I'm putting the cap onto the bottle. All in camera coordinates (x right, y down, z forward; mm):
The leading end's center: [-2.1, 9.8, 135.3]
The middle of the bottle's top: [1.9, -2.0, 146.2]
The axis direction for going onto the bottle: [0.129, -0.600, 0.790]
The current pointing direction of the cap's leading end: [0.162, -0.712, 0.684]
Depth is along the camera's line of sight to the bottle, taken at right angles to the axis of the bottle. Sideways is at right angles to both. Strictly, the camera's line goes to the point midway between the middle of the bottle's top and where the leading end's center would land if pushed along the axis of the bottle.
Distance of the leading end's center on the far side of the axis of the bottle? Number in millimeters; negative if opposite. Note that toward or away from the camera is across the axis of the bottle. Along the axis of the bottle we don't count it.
3.1

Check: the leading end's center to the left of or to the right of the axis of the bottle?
left

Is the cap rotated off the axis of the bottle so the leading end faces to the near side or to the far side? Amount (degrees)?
near side, 9°

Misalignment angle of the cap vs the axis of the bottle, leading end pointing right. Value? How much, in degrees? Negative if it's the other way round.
1
